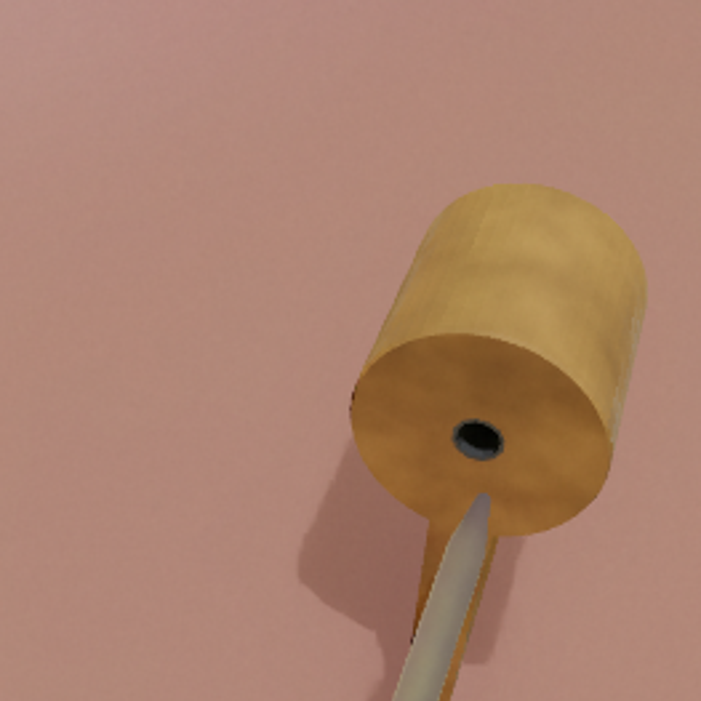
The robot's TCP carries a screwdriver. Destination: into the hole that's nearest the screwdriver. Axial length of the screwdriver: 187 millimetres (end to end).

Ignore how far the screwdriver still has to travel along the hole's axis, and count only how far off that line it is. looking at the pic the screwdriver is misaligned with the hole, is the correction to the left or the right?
to the left
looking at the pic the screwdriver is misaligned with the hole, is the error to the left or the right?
to the right
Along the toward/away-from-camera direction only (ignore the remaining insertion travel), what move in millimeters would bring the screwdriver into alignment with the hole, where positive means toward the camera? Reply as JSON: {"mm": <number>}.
{"mm": 4.6}
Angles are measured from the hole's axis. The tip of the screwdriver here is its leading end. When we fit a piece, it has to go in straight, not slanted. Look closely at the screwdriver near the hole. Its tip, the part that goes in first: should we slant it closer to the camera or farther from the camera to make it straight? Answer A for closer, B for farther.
B
